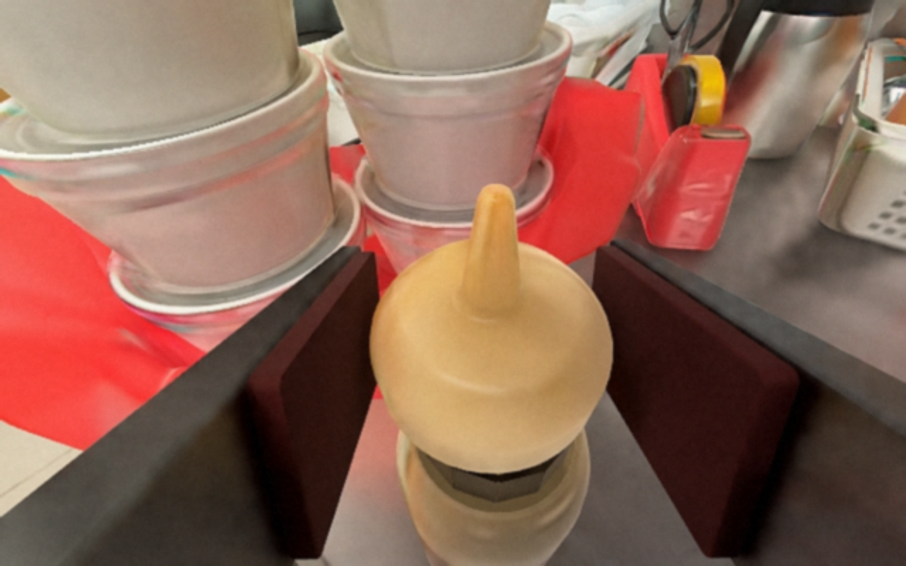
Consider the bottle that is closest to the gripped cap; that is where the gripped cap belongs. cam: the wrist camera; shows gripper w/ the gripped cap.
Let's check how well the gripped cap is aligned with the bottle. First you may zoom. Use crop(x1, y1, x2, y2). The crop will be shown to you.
crop(250, 76, 740, 566)
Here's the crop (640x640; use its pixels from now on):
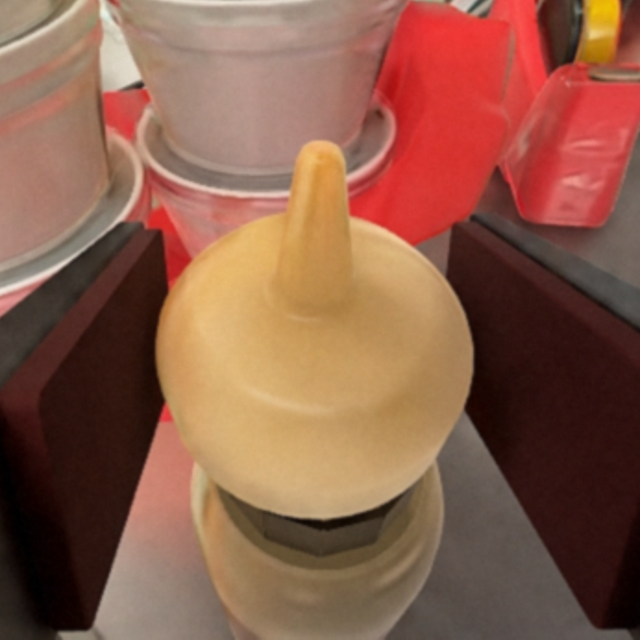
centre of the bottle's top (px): (320,417)
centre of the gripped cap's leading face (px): (308,372)
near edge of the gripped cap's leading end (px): (297,521)
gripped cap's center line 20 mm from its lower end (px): (312,291)
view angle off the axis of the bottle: 29°
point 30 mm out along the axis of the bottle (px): (329,303)
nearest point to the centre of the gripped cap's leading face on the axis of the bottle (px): (323,371)
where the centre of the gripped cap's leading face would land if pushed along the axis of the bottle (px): (306,417)

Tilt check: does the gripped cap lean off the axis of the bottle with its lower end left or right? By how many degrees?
left, 1°

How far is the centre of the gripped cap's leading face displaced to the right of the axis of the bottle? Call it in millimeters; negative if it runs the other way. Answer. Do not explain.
-2.3

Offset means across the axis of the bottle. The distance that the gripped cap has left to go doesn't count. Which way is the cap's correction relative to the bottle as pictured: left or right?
Right

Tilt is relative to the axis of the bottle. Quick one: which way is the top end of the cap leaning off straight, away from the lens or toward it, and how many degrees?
Toward the lens, 4°

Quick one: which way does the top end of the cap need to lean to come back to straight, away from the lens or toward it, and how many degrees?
Away from the lens, 4°

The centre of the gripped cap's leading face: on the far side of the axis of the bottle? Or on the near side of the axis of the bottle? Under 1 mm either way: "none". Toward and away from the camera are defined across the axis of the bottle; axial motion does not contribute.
none
